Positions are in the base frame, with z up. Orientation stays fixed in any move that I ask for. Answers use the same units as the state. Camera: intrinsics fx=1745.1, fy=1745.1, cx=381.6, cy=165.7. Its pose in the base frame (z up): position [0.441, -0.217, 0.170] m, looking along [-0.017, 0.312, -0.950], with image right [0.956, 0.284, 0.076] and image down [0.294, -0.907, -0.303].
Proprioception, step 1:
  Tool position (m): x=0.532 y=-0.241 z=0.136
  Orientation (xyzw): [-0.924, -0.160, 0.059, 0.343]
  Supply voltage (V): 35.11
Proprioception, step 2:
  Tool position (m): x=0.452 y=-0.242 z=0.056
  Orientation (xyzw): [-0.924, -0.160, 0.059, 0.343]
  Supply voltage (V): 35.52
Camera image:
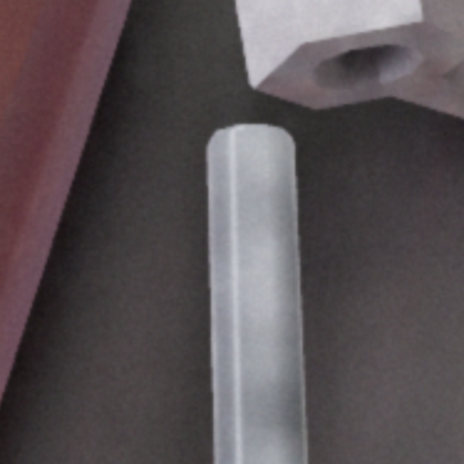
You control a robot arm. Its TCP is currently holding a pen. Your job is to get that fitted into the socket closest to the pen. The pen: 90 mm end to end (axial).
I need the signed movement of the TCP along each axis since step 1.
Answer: x=-0.080 y=-0.001 z=-0.080
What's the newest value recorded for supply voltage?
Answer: 35.52 V
